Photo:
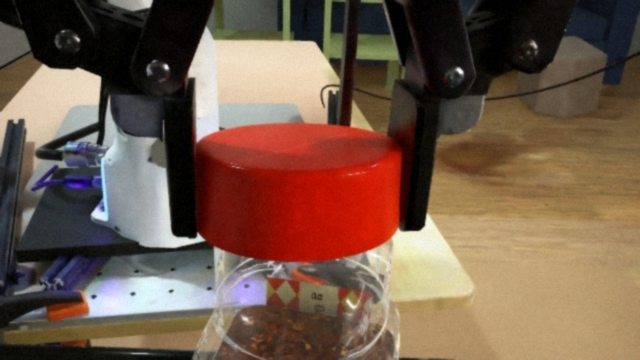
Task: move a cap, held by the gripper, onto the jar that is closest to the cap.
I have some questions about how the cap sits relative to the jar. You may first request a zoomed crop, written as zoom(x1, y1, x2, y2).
zoom(140, 30, 470, 360)
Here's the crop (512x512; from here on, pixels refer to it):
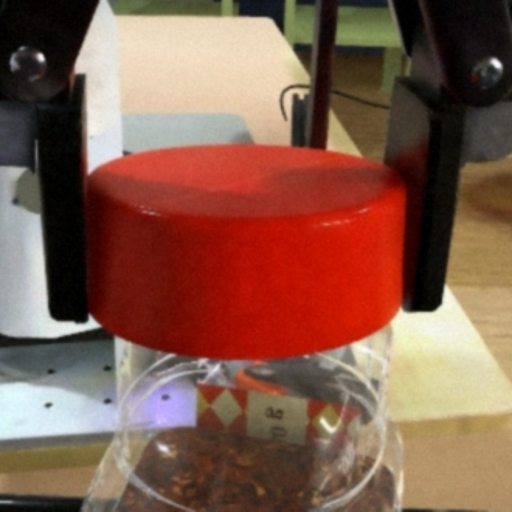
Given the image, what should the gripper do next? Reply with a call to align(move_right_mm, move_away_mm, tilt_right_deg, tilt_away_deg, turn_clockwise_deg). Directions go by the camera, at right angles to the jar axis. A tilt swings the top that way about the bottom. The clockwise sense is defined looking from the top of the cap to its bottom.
align(2.0, -1.3, 1, -9, 0)
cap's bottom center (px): (244, 294)
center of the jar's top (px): (254, 324)
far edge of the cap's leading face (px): (246, 245)
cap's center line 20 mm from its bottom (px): (244, 185)
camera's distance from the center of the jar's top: 16.7 cm
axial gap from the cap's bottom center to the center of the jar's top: 5.6 mm
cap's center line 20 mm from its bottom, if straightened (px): (246, 191)
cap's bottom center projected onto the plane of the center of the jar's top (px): (243, 320)
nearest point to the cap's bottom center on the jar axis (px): (254, 297)
